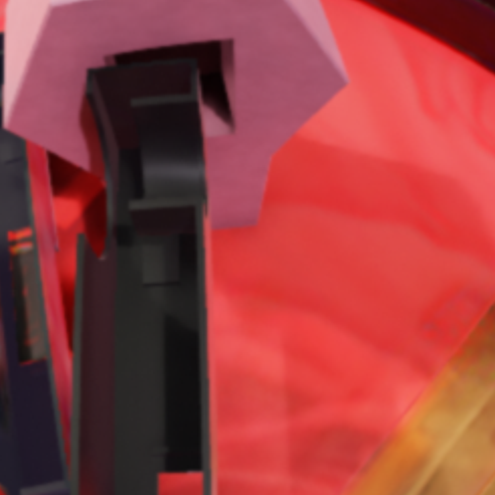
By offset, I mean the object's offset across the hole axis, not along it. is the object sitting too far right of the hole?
no
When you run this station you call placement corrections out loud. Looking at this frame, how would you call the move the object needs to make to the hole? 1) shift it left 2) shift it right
2
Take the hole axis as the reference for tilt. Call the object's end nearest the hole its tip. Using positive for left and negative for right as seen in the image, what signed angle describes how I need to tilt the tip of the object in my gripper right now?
5.6°
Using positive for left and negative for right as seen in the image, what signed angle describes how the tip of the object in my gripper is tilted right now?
-5.6°
